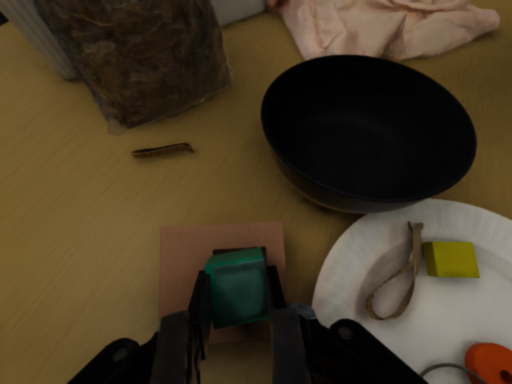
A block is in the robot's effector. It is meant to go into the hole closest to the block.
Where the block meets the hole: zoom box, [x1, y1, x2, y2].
[190, 190, 330, 330]
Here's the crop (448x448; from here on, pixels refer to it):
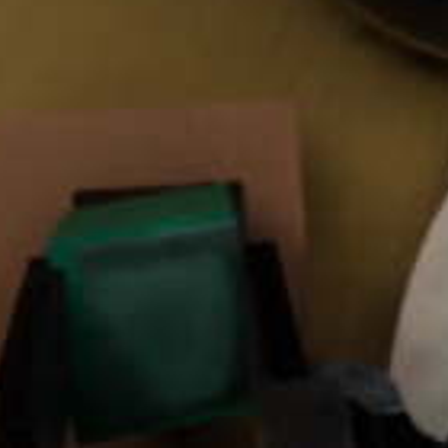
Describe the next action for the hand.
Tilt the block's rear end 8.6° toward the top of the picture, pivoting on its leading end. Turn it 6.7° clockwise, as seen from its rear end. Then push it straight in.
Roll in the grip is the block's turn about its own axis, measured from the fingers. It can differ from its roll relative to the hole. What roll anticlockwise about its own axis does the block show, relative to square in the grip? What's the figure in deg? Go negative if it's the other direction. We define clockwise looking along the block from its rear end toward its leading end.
5.4
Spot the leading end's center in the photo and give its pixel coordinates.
(160, 279)
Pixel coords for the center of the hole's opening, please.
(163, 278)
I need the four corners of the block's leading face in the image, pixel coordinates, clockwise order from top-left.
(65, 209), (226, 181), (254, 350), (92, 380)
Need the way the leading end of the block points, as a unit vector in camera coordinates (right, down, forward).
[-0.04, 0.04, 1.00]
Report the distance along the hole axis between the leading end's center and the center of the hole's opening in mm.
Unclear when looking along the axis: probably 1 to 19 mm. A side view would help.
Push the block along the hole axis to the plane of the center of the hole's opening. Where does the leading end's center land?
(160, 276)
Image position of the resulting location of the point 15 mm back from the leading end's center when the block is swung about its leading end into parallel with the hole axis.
(159, 293)
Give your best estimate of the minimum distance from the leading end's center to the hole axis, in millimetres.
0.7
